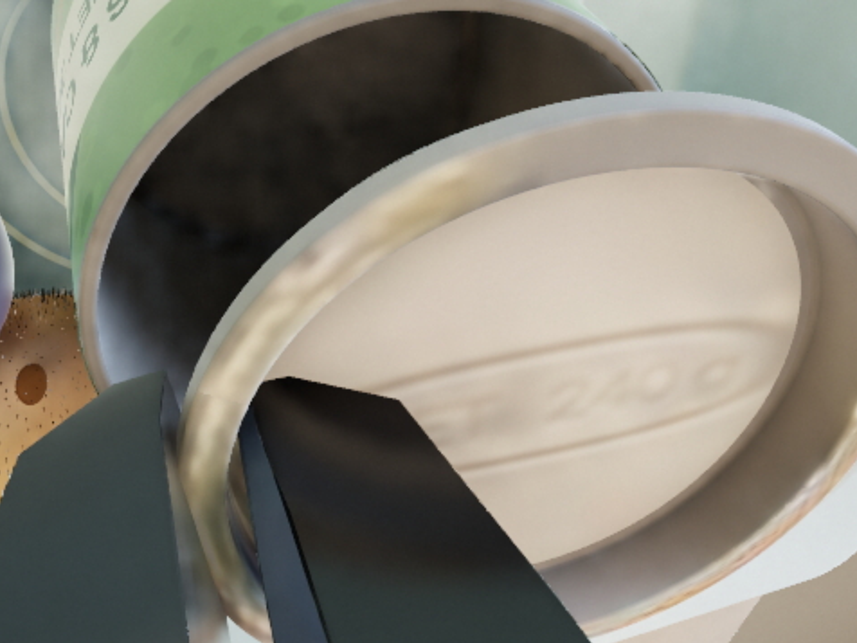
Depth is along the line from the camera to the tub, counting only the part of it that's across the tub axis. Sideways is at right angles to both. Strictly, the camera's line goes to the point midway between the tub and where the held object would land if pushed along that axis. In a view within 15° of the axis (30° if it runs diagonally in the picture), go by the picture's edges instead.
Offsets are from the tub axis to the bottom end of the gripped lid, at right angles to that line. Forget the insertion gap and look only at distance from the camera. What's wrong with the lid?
Too far from the camera.

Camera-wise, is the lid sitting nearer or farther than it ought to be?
farther

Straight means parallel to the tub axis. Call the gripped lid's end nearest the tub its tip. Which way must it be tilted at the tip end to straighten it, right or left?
left

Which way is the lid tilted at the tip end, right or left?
Right

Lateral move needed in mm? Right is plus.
-6.0 mm

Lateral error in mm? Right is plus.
6.0 mm

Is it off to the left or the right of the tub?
right

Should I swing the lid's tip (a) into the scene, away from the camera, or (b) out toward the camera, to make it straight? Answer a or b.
b

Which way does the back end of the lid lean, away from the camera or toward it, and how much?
Toward the camera, 7 degrees.
